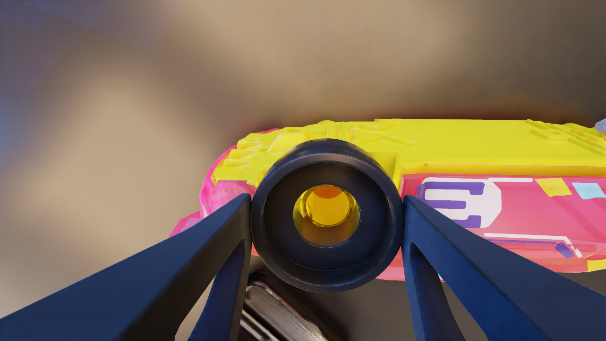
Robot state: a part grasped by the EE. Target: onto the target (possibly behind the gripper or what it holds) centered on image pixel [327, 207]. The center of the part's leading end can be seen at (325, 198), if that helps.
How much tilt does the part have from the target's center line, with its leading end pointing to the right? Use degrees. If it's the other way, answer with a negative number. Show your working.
Leading end at (325, 198)
20 mm back along its center line: (326, 222)
If it were straight, that would be at (325, 224)
The difference has a component of 0.4 px to the right
At about 3.28 px/mm, that's 0.4 / 3.28 = 0.1 mm
Its tail end leans asin(0.1 / 20) = 0° that way
Answer: 0
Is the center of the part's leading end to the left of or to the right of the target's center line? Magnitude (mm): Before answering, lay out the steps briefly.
Leading end at (325, 198), target at (327, 207)
Gap along the axis ≈ 3.5 mm
Pushed straight on, it lands at (325, 195)
Its miss has a component of 1.5 px to the left
Scale that way ≈ 2.75 px/mm
Offset = 1.5 / 2.75 = 0.5 mm
Answer: 0.5 mm left
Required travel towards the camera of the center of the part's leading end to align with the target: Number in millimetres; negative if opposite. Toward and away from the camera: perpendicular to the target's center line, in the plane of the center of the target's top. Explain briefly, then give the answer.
Leading end at (325, 198), target at (327, 207)
Gap along the axis ≈ 3.5 mm
Pushed straight on, it lands at (325, 195)
Its miss has a component of 11.9 px nearer to the camera
Scale that way ≈ 2.52 px/mm
Offset = 11.9 / 2.52 = 4.7 mm
Answer: -4.7
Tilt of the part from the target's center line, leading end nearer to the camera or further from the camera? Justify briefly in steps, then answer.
If it were straight, the part would be seen about 23° from end-on
It's seen about 21° from end-on
Its tail end leans 23 - 21 = 2° nearer to the camera, so its leading end points further from the camera
Answer: Further
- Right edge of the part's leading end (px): (389, 198)
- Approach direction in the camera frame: [0.06, -0.33, 0.94]
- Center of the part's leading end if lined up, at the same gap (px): (327, 211)
